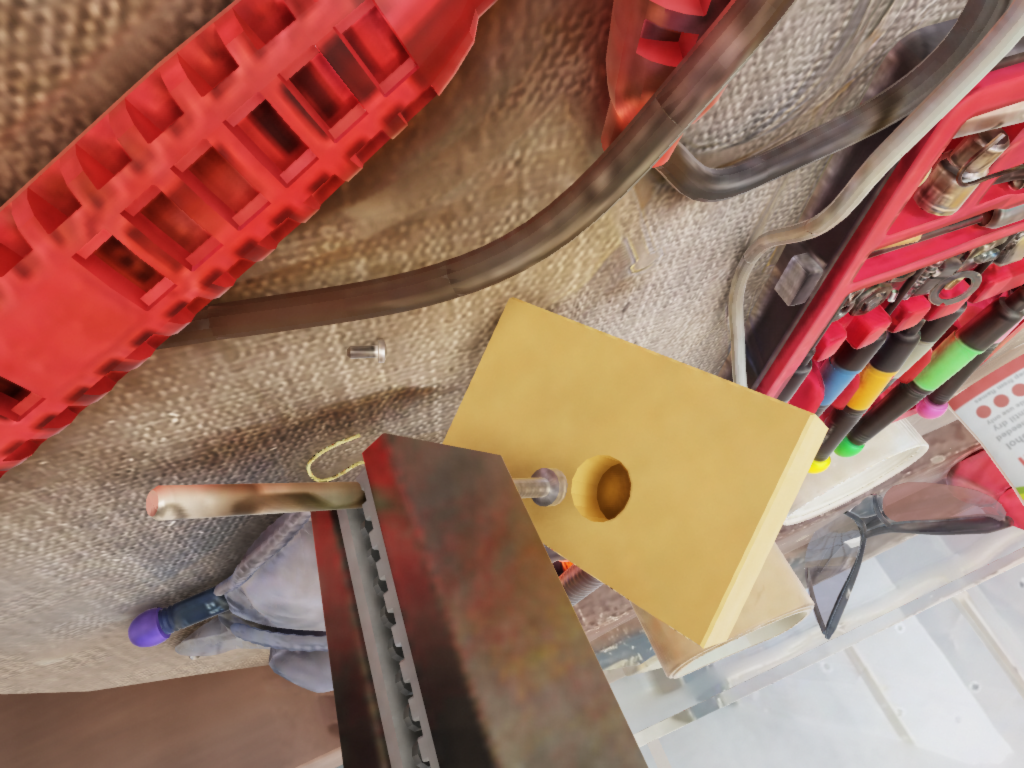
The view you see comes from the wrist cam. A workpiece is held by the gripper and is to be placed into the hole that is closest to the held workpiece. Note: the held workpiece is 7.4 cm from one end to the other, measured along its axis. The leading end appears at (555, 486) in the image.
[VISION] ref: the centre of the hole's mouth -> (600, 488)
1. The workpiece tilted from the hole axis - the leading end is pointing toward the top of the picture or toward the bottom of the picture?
Up
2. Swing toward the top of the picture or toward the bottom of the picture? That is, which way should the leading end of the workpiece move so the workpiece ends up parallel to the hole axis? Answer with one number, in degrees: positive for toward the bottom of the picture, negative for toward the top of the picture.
+8
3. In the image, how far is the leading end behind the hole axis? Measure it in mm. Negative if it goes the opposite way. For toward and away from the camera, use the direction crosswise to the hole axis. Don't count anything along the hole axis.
+6.4
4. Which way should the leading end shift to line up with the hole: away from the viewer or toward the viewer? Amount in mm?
6.4 mm toward
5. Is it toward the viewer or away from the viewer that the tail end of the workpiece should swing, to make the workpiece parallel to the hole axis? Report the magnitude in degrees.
4 degrees toward
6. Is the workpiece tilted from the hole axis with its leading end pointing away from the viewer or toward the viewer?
Toward
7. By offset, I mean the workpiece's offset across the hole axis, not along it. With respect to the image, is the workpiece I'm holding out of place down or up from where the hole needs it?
down
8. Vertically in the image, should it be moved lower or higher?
Higher
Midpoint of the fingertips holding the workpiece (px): (415, 498)
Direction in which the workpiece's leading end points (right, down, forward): [0.62, 0.10, 0.78]
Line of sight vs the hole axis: 26 degrees
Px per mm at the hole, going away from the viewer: 4.8
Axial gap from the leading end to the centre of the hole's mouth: 6.2 mm
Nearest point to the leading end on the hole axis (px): (586, 485)
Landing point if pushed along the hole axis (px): (570, 489)
